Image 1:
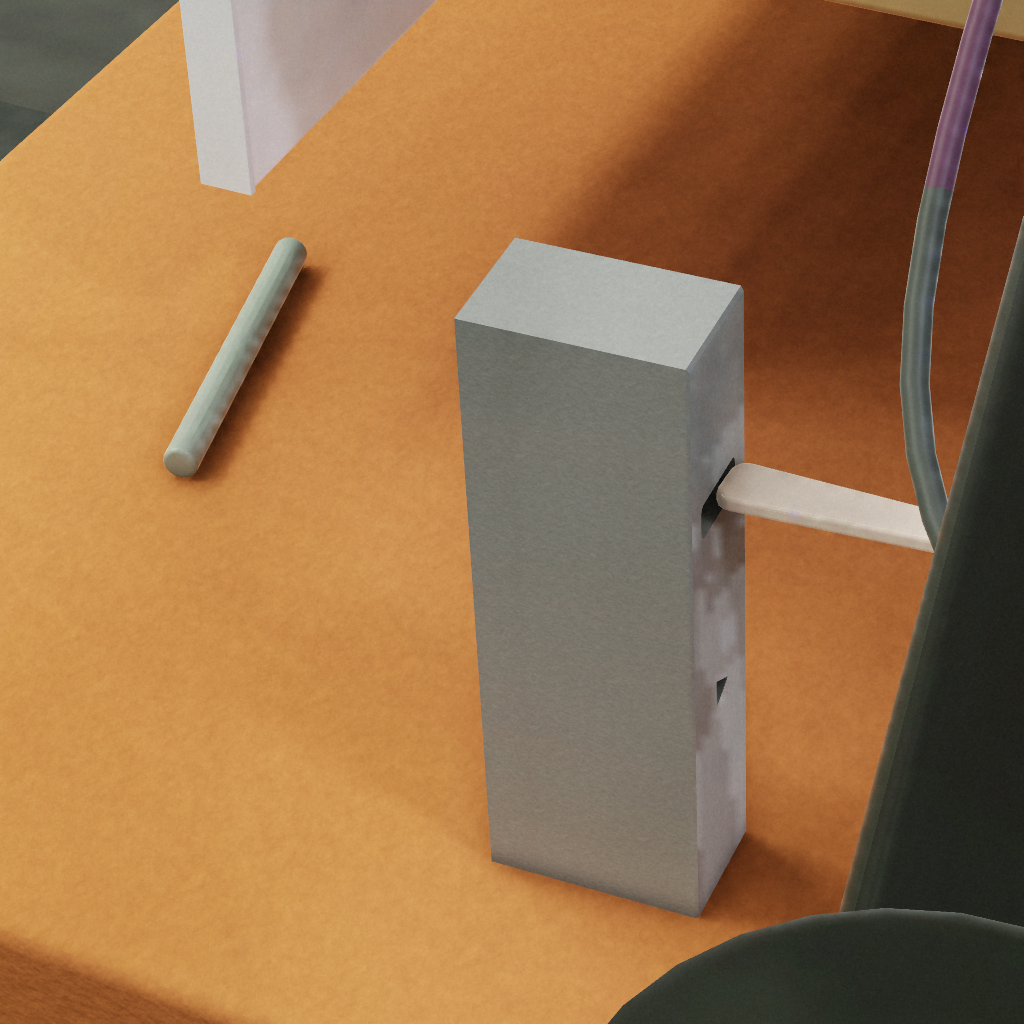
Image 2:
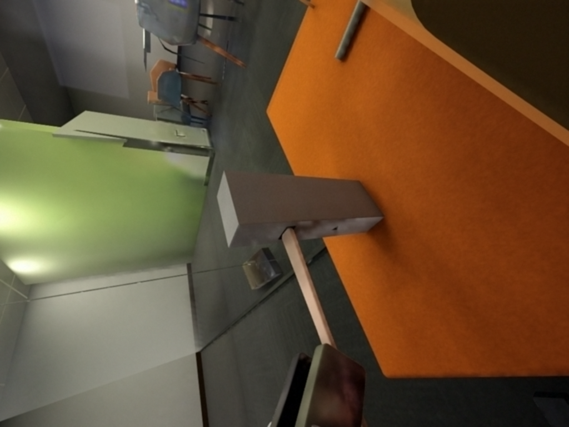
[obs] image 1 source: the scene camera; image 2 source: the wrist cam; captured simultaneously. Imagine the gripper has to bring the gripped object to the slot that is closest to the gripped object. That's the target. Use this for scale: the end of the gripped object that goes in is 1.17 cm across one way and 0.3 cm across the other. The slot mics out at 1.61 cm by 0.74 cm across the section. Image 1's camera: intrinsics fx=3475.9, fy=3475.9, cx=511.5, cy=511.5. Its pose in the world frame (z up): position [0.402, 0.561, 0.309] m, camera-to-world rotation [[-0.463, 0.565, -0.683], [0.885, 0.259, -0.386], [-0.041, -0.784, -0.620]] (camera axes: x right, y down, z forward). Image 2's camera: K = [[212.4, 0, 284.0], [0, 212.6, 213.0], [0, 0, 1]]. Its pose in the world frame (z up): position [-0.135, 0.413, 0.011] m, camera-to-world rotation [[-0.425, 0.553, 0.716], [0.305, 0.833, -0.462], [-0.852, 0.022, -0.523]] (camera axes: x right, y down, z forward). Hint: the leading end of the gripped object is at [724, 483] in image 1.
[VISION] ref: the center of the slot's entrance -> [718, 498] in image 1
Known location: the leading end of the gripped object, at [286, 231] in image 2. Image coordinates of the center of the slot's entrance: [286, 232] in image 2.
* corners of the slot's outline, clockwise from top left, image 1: [734, 454], [735, 487], [701, 542], [701, 508]
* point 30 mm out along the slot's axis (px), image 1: [882, 536]
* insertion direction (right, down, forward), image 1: [-0.91, -0.22, 0.34]
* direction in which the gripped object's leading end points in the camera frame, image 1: [-0.91, -0.22, 0.36]
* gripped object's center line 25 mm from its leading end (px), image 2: [299, 266]
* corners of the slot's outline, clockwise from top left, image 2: [286, 226], [296, 225], [286, 238], [277, 239]
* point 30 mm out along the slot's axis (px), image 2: [303, 275]
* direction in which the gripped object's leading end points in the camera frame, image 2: [-0.31, -0.80, 0.51]
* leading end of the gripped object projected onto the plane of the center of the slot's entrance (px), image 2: [286, 231]
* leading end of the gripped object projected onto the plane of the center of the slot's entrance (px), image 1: [723, 483]
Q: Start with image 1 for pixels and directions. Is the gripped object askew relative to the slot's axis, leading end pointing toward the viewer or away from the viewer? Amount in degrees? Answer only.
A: 1 degree away
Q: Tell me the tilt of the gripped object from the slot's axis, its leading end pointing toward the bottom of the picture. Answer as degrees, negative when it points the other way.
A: 0
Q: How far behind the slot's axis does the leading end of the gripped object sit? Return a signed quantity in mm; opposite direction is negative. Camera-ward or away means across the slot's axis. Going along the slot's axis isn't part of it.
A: 0.9
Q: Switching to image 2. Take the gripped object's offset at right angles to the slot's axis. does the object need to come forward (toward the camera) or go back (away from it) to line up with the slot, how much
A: back, 2.8 mm
